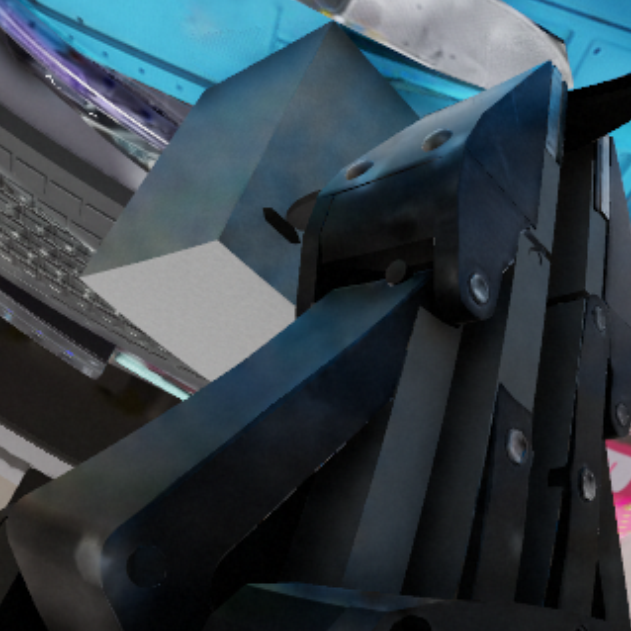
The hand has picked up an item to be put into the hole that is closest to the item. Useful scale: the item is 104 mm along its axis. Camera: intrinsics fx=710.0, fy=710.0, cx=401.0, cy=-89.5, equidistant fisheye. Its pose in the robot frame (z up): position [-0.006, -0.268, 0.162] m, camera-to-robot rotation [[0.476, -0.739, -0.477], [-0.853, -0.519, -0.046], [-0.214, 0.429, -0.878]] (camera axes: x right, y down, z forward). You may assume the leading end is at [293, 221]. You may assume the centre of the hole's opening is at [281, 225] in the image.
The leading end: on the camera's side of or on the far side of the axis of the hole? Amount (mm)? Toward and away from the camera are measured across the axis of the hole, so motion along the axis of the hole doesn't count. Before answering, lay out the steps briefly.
Leading end at [293, 221], hole at [281, 225]
Gap along the axis ≈ 2.3 mm
Pushed straight in, it lands at [286, 223]
Its miss has a component of 5.1 px away from the camera
Scale that way ≈ 3.08 px/mm
Offset = 5.1 / 3.08 = 1.7 mm
Final answer: far side, 1.7 mm
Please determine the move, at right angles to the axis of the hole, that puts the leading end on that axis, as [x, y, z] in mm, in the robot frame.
[0.3, 0.8, 1.5]
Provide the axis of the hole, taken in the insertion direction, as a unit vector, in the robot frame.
[-0.92, 0.39, 0.00]
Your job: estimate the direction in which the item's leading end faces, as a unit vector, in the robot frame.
[-0.92, 0.39, -0.01]
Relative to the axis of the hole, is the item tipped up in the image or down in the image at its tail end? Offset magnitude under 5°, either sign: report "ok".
ok
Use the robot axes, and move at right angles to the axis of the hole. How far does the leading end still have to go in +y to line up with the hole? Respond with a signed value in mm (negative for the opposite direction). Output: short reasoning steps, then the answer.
Move down in the image ≈ 0.2 mm, along [-0.31, -0.73, 0.61]
Move away from the camera ≈ -1.7 mm, along [-0.23, -0.56, -0.79]
y: 0.2 × -0.73 + -1.7 × -0.56 = 0.8 mm
Final answer: 0.8
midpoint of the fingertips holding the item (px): [515, 136]
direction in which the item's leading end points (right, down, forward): [-0.77, 0.47, 0.43]
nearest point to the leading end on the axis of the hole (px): [288, 223]
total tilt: 1°
